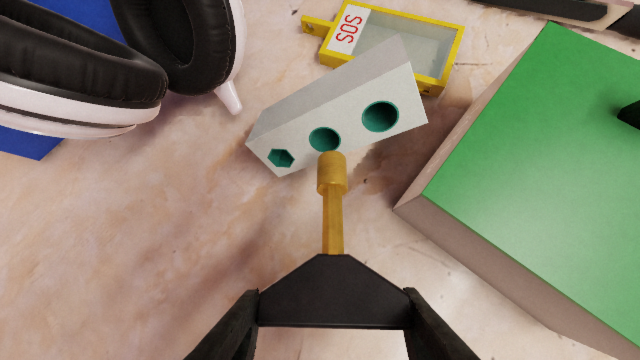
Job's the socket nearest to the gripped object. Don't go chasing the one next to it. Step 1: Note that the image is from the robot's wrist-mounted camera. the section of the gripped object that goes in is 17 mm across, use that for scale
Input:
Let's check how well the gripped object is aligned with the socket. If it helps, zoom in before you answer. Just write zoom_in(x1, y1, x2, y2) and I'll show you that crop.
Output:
zoom_in(290, 110, 450, 270)
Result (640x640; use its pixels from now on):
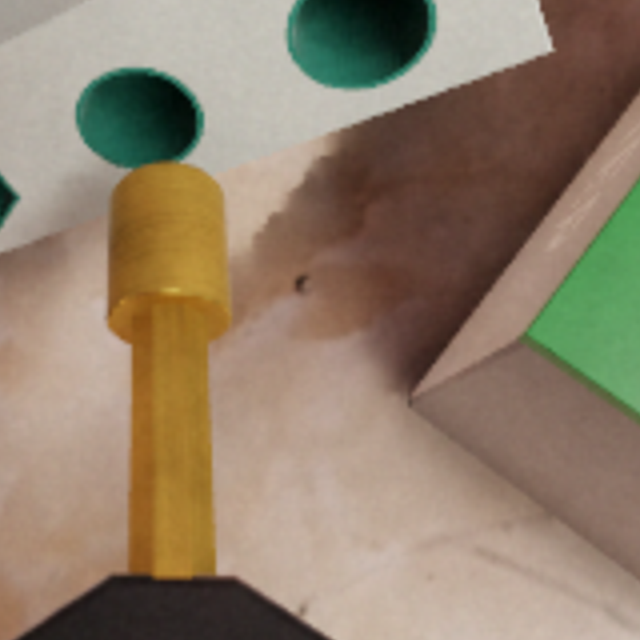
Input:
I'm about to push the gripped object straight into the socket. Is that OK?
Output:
No. Swing the gripped object's back end 6° left and 10° towards the camera, pivoting on its leading end. Move the gripped object 6 mm left and 2 mm away from the camera. Then slide it straight in.
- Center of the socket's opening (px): (139, 121)
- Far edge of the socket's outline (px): (134, 165)
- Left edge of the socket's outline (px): (81, 113)
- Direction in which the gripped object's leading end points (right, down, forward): [0.02, -0.86, 0.51]
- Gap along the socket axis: 18 mm
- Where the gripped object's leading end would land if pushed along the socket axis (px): (175, 115)
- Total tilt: 12°
